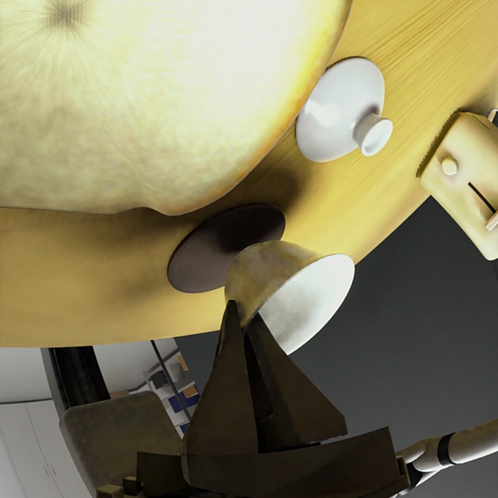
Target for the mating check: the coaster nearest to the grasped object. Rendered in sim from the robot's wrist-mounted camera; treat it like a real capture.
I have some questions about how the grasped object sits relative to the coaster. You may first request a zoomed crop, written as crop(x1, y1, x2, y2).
crop(80, 130, 360, 410)
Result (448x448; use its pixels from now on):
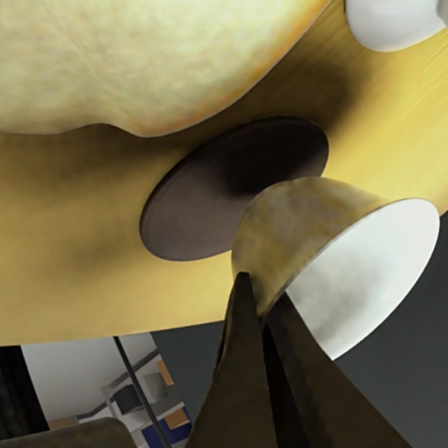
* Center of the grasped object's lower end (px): (274,216)
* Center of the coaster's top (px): (241,201)
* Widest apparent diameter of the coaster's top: 213 px
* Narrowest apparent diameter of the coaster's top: 101 px
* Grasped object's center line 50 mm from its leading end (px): (350,298)
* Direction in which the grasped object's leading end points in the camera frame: [-0.53, -0.54, 0.65]
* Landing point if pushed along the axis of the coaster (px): (252,182)

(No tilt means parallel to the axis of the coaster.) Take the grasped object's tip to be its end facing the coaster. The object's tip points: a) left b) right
a

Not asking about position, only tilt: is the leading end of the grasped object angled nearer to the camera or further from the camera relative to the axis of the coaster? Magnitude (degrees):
Further, 16°

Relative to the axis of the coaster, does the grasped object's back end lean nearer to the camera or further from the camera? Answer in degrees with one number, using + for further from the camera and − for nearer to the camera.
-16

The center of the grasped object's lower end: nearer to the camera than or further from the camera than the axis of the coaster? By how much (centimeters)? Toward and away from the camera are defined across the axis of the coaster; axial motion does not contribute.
Nearer, 1.04 cm

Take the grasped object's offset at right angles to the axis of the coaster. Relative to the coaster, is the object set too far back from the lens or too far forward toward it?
Too far forward toward the lens, 10.4 mm.
